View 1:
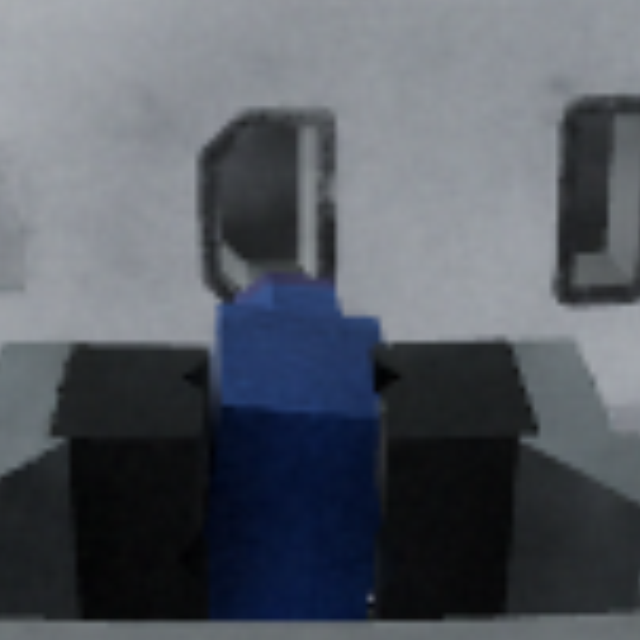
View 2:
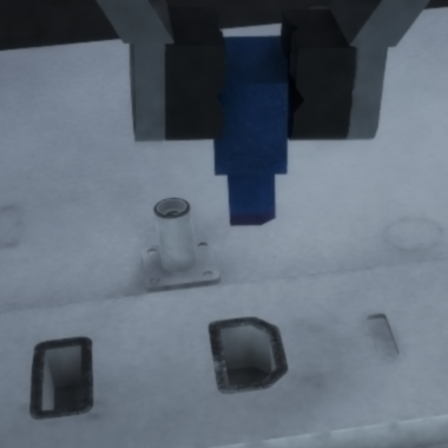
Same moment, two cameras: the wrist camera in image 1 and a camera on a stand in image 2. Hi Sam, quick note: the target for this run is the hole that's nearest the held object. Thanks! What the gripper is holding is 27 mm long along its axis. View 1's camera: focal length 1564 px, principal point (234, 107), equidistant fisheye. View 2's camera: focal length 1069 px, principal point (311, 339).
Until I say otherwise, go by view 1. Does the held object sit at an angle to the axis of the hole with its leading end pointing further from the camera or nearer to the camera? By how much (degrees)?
1° nearer
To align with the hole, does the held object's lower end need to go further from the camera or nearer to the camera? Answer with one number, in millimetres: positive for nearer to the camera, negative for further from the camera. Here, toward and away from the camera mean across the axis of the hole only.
1.1
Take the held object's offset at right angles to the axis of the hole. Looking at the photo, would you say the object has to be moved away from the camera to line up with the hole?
No
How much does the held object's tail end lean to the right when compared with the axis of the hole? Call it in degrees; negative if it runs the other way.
-2
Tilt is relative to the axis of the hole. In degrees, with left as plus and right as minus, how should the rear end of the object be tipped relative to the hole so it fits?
-2°
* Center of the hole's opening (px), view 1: (268, 216)
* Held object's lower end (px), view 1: (270, 369)
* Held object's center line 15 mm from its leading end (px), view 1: (287, 457)
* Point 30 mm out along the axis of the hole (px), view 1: (307, 327)
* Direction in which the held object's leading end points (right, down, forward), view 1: [-0.06, -0.29, 0.96]
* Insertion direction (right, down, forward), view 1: [-0.09, -0.25, 0.96]
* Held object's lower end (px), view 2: (253, 201)
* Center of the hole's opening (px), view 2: (248, 352)
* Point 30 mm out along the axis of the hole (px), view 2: (236, 226)
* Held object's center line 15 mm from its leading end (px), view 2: (249, 126)
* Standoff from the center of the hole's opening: 33.6 mm
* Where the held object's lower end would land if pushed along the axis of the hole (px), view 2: (264, 343)
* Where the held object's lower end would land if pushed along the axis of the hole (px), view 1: (234, 237)
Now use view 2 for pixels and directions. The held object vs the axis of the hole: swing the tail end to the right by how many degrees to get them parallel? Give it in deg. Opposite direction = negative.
-2
